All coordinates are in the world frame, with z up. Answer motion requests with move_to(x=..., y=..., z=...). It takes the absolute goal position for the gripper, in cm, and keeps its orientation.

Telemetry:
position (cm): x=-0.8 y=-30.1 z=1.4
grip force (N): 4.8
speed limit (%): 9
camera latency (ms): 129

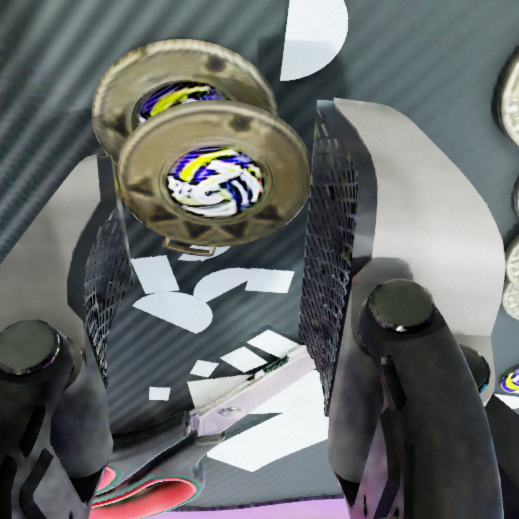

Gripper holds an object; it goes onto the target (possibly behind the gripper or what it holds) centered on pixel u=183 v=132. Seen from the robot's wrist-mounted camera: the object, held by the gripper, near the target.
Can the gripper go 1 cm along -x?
move_to(x=-1.8, y=-30.1, z=1.4)
